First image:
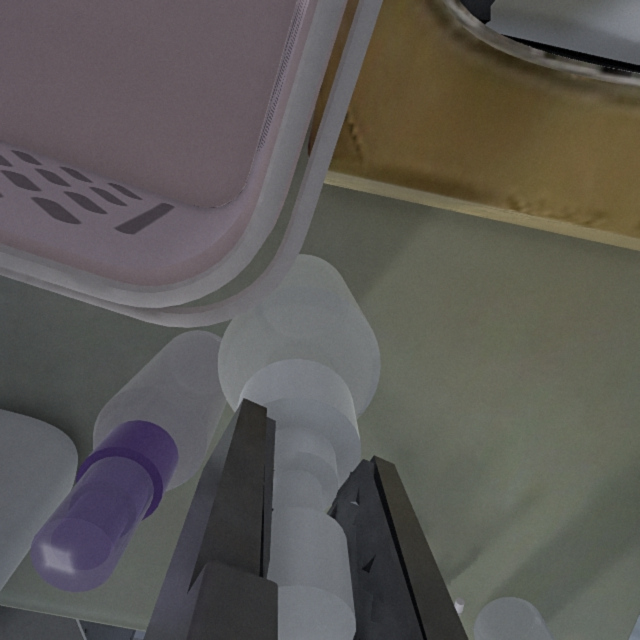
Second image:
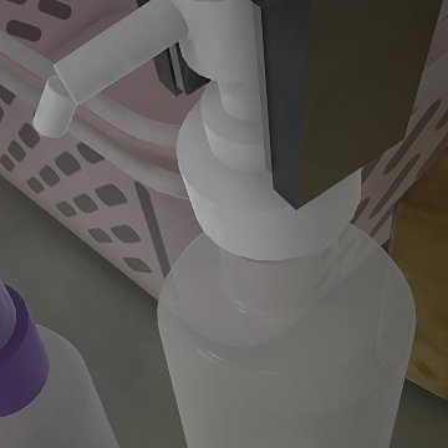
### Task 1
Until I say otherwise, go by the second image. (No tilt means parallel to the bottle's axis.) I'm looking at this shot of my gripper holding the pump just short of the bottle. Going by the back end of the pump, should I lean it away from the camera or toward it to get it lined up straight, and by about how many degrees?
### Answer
Away from the camera, 11°

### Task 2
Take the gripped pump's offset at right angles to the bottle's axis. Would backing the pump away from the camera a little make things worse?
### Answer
Yes

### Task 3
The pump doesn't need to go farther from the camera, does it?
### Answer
No, it doesn't.

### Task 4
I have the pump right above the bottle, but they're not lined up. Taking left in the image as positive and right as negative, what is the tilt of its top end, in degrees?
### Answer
6°

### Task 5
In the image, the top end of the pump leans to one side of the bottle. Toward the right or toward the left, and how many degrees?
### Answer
Toward the left, 6°
